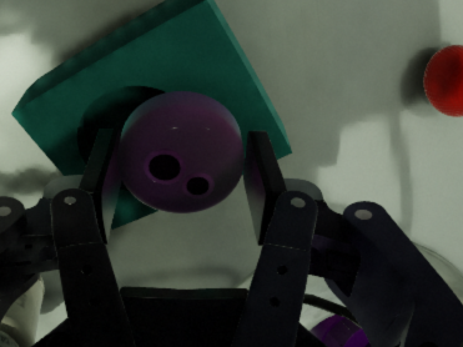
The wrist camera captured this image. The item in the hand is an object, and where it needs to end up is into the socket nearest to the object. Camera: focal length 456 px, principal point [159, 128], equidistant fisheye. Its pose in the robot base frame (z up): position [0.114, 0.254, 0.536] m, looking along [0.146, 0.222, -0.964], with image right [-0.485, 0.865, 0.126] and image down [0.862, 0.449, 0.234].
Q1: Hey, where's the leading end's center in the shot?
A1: [180, 144]
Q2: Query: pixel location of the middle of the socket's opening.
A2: [138, 143]
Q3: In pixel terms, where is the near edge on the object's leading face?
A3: [188, 89]
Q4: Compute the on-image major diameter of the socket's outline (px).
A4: 126 px
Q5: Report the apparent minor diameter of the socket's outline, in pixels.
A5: 106 px
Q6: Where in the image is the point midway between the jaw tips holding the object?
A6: [182, 147]
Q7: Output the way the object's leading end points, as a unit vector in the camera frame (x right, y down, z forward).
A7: [0.05, -0.52, 0.85]
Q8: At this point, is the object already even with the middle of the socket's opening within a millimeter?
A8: no
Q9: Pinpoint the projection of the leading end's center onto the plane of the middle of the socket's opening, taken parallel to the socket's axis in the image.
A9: [181, 131]
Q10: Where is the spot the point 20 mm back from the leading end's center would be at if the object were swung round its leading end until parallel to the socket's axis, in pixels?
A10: [179, 178]
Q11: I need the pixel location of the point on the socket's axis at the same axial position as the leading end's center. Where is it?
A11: [136, 156]
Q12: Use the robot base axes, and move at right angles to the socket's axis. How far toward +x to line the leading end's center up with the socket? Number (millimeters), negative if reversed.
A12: +12.9
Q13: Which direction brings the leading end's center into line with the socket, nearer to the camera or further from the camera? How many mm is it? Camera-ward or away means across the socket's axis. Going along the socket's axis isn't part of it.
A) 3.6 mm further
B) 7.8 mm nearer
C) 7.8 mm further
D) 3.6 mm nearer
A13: C
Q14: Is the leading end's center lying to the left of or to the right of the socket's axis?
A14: right
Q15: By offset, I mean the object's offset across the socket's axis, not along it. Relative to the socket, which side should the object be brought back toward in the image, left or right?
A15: Left
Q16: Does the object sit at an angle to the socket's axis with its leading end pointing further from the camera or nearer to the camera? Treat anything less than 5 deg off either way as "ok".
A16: ok
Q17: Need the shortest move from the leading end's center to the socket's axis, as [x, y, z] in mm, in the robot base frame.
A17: [12.9, -11.3, -5.1]
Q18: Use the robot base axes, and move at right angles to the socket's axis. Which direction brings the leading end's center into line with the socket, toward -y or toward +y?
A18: -y
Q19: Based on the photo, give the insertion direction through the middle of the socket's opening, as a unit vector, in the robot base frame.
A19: [-0.37, 0.00, -0.93]
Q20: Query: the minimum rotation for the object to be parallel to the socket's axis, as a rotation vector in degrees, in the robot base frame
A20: [0, 1, 0]
